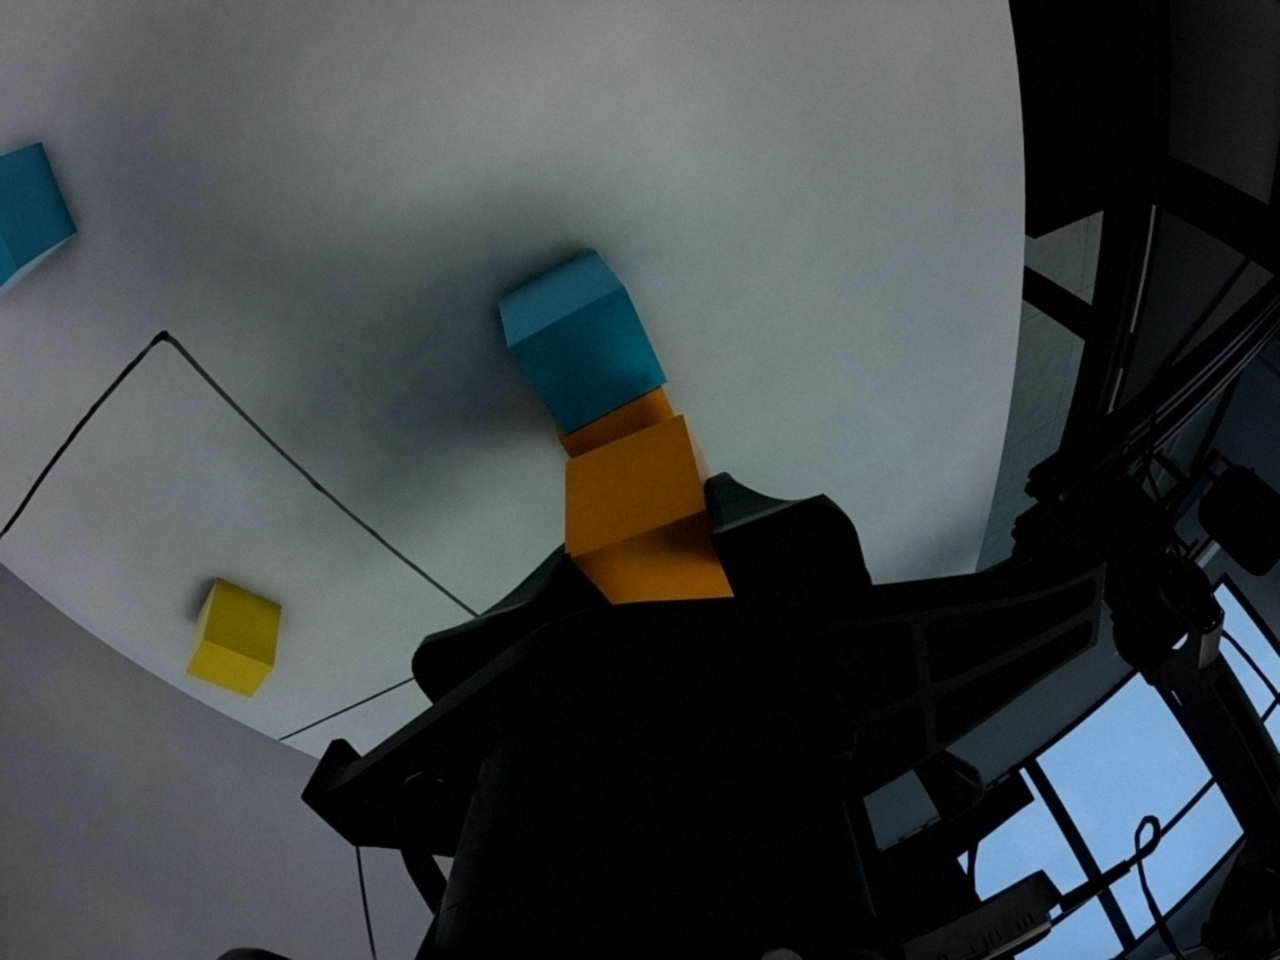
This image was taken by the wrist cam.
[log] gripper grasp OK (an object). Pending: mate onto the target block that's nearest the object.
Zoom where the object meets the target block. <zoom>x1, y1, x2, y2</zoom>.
<zoom>390, 360, 740, 710</zoom>
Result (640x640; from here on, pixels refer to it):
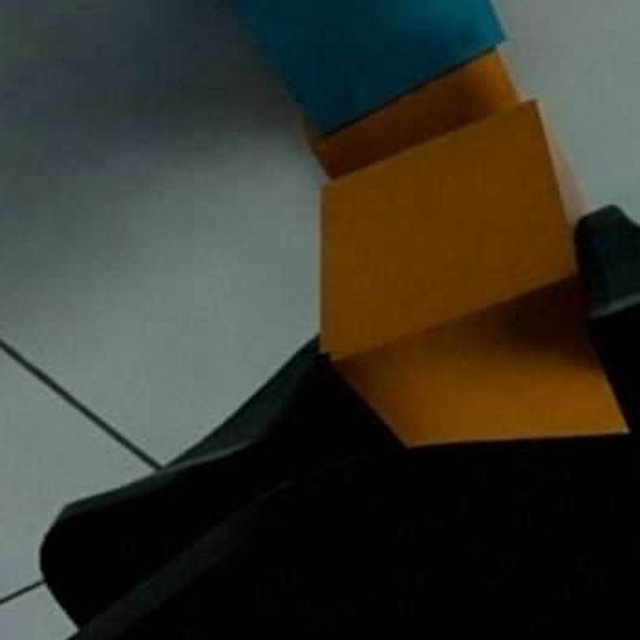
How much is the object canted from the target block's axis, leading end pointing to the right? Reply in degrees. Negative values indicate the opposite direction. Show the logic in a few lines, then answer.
Leading end at (472, 218)
30 mm back along its center line: (491, 347)
If it were straight, that would be at (528, 338)
The difference has a component of 37.7 px to the left
At about 6.29 px/mm, that's 37.7 / 6.29 = 6.0 mm
Its tail end leans asin(6.0 / 30) = 12° that way, so its leading end points to the right
So: 12
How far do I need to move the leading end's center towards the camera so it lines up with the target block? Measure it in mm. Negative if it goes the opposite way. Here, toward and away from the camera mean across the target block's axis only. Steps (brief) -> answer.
Leading end at (472, 218), target block at (440, 167)
Gap along the axis ≈ 23.6 mm
Pushed straight on, it lands at (435, 142)
Its miss has a component of 25.0 px nearer to the camera
Scale that way ≈ 3.83 px/mm
Offset = 25.0 / 3.83 = 6.5 mm
So: -6.5
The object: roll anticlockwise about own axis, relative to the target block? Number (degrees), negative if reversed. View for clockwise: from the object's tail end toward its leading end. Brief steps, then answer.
Across its leading end, its midline runs from (372, 257) to (575, 178)
Matched to the target block, that would run from (370, 254) to (577, 181)
So it's rolled about 2° anticlockwise
So: 2
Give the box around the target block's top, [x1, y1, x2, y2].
[306, 46, 559, 272]
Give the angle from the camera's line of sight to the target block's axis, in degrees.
41
